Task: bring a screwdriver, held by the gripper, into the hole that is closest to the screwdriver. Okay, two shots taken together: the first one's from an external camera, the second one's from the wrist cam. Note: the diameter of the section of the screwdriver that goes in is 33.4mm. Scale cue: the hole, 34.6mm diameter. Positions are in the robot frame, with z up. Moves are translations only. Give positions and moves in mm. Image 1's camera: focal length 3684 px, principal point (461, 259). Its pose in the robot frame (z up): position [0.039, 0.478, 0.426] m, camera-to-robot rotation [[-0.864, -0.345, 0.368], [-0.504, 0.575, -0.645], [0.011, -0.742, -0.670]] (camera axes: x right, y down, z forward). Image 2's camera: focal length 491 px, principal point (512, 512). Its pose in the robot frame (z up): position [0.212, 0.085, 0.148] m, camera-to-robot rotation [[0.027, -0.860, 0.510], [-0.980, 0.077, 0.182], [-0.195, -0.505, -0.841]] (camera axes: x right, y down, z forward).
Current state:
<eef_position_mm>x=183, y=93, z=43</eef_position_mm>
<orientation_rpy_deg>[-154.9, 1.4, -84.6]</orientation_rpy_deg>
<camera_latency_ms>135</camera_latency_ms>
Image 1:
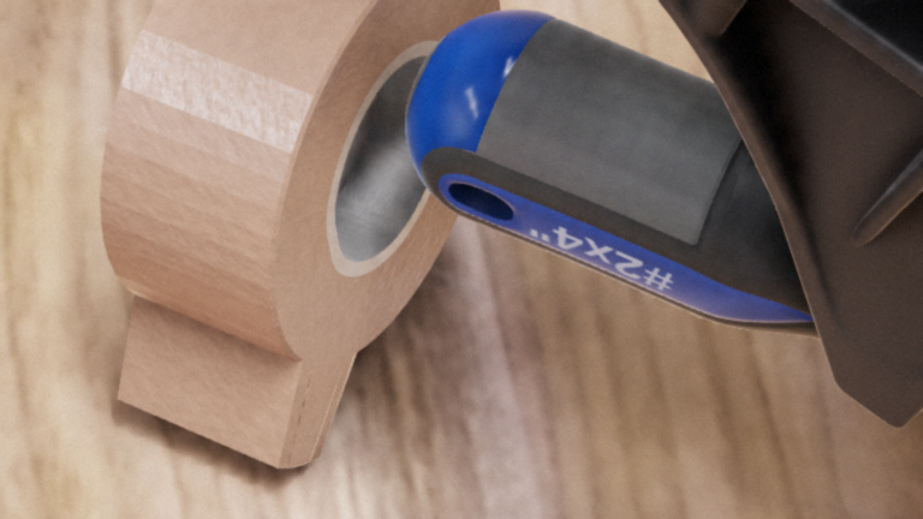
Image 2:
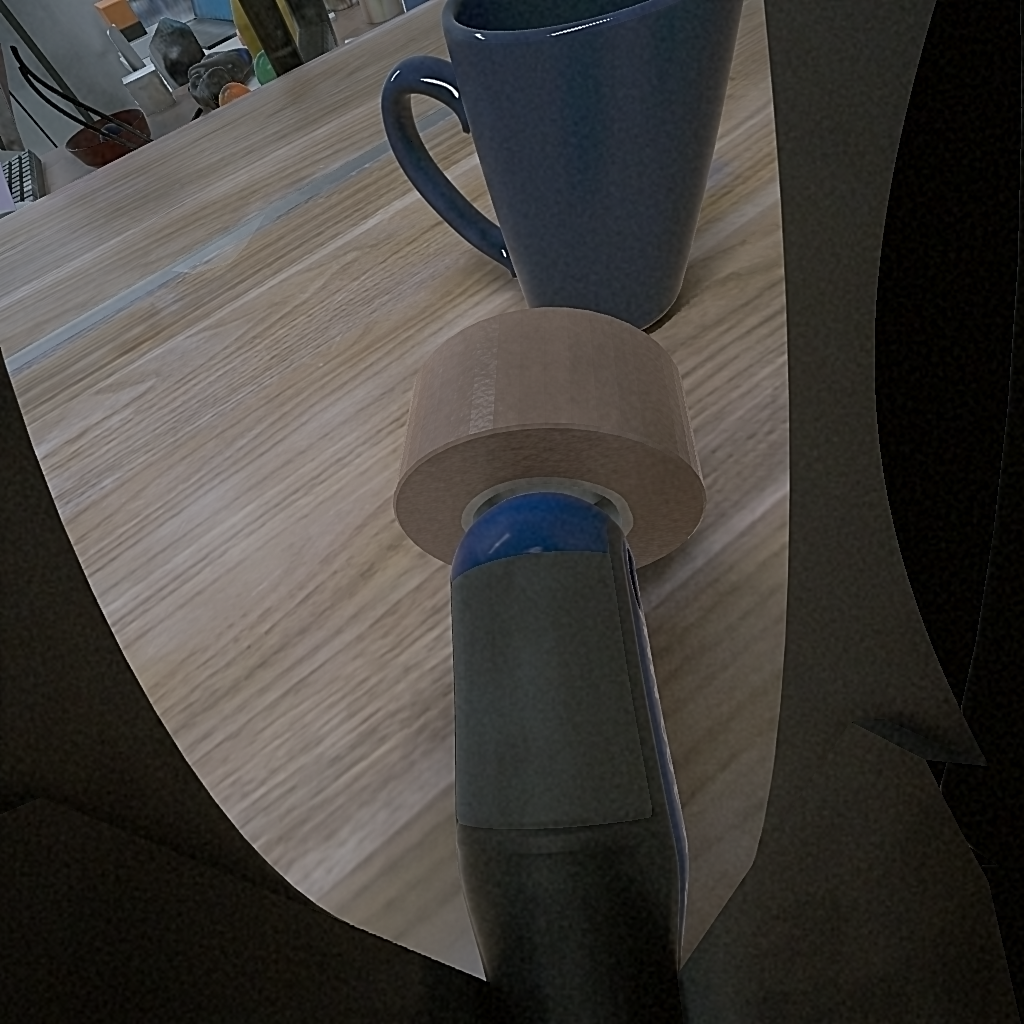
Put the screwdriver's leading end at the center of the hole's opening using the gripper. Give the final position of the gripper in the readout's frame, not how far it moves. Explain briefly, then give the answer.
Now at x=183, y=93, z=43
Move by x=5, y=0, z=-18
x: 183 + 5 = 188
y: 93 + 0 = 93
z: 43 - 18 = 25
Answer: x=188, y=93, z=25
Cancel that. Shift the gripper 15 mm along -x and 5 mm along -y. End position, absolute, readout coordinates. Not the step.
x=168, y=88, z=43
